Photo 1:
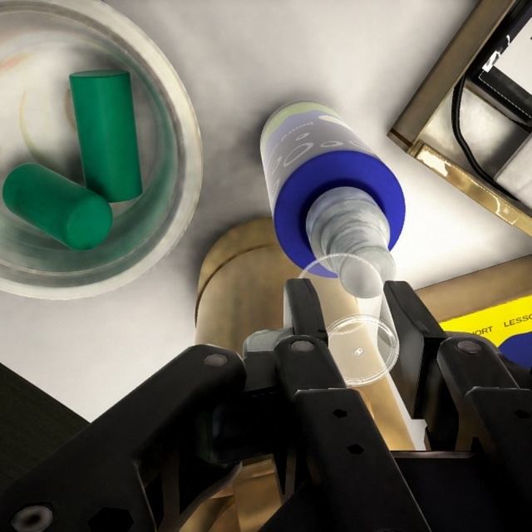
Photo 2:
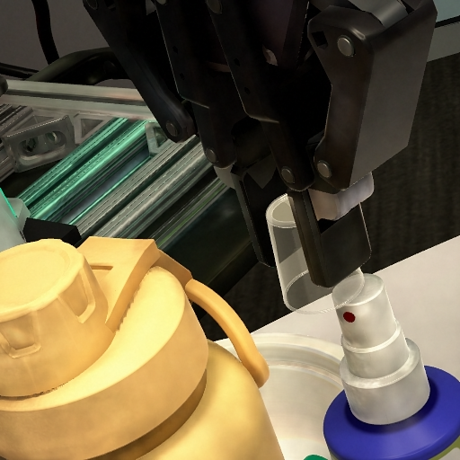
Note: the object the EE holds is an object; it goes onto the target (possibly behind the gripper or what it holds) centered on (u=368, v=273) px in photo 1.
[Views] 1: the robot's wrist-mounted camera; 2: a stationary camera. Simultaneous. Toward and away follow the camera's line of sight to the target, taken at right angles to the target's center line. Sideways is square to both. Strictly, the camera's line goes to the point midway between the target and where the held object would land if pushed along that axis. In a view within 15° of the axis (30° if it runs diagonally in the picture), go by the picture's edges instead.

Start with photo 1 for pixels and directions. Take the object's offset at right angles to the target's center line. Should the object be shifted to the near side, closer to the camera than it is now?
Yes
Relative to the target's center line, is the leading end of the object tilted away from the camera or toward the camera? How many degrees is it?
0 degrees
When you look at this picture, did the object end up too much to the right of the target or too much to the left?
left
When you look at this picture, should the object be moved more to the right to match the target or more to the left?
right
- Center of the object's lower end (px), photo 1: [338, 294]
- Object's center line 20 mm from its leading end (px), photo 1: [349, 326]
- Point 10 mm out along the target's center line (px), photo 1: [375, 287]
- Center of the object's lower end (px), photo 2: [323, 289]
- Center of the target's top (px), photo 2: [357, 288]
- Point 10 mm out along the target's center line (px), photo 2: [349, 263]
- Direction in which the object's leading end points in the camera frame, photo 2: [0.29, 0.82, 0.49]
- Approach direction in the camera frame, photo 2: [0.29, 0.82, 0.49]
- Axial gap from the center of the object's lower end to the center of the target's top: 1 mm
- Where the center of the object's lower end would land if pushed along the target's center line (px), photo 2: [325, 292]
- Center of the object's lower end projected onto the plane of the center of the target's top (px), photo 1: [337, 292]
